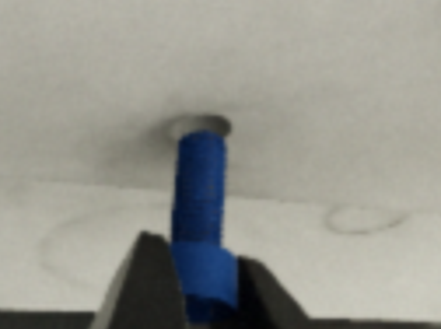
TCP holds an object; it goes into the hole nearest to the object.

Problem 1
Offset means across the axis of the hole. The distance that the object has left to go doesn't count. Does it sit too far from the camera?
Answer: No.

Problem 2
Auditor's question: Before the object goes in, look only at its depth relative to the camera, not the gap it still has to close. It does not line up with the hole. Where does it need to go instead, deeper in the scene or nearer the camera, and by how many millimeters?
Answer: Deeper in the scene, 2 mm

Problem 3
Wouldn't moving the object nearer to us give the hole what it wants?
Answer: No

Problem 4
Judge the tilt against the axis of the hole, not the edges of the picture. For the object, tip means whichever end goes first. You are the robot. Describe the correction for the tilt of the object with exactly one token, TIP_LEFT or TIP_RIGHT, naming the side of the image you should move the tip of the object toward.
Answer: TIP_LEFT

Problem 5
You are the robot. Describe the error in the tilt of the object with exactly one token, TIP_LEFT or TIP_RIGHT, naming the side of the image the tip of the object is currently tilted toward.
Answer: TIP_RIGHT
